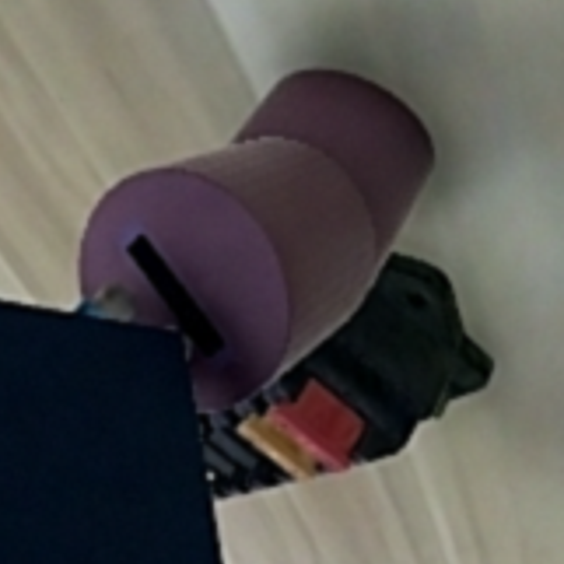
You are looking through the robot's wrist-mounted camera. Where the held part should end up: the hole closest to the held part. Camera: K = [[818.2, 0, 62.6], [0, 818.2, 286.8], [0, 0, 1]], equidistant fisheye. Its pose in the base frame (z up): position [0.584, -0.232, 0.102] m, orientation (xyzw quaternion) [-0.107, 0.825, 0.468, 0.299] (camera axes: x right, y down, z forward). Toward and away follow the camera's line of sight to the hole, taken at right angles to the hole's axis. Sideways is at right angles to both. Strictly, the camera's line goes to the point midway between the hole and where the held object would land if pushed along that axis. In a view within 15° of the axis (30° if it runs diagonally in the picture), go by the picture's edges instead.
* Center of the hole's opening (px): [175, 295]
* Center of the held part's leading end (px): [153, 311]
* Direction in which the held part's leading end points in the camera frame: [0.46, -0.61, 0.65]
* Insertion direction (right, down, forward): [0.65, -0.28, 0.71]
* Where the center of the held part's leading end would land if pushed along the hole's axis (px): [163, 305]
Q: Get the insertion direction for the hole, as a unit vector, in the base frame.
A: [-0.12, 0.51, -0.85]
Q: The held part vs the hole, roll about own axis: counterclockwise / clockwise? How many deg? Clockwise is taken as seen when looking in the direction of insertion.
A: 0°
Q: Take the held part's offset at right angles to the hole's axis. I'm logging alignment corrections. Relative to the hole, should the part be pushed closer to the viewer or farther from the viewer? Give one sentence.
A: It should be pushed closer to the viewer.
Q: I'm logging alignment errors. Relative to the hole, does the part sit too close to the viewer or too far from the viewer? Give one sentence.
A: It sits too far from the viewer.
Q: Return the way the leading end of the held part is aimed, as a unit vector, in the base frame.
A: [0.17, 0.27, -0.95]
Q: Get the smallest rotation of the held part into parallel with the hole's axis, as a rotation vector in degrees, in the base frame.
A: [15, 15, 7]
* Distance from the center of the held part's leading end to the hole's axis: 2.6 mm
